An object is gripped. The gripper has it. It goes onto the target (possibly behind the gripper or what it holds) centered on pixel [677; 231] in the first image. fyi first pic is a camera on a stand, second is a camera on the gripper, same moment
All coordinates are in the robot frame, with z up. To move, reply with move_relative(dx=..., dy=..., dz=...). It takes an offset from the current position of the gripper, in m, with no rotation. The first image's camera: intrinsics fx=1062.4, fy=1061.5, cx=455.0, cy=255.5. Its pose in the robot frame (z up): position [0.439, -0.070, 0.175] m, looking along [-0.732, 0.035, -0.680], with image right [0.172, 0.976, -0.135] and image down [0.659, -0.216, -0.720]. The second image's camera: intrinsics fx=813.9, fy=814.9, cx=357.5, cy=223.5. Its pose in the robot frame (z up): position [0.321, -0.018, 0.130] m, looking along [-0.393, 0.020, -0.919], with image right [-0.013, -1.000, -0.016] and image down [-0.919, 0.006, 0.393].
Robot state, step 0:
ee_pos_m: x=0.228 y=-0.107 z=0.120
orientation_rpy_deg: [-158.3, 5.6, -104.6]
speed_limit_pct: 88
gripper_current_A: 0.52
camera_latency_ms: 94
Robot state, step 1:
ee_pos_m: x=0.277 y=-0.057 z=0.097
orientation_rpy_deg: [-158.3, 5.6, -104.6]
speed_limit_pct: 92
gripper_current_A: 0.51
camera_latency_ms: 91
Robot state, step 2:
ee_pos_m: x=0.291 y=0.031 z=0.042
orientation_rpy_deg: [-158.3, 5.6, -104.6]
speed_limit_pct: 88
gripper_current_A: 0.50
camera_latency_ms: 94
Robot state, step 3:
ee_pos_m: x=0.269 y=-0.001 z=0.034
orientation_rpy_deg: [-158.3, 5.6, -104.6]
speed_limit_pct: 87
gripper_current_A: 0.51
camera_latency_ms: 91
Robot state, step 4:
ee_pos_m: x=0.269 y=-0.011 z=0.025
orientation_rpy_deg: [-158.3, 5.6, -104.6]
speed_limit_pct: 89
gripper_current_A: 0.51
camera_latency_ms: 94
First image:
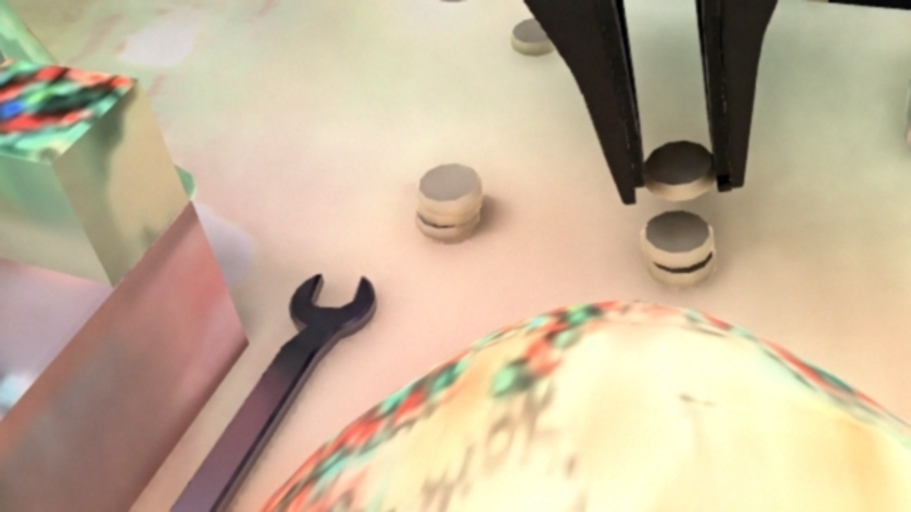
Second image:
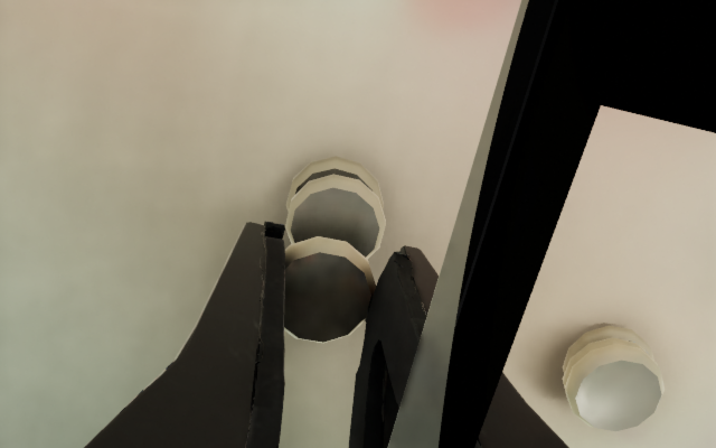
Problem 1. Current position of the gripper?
x=0.269 y=-0.011 z=0.025
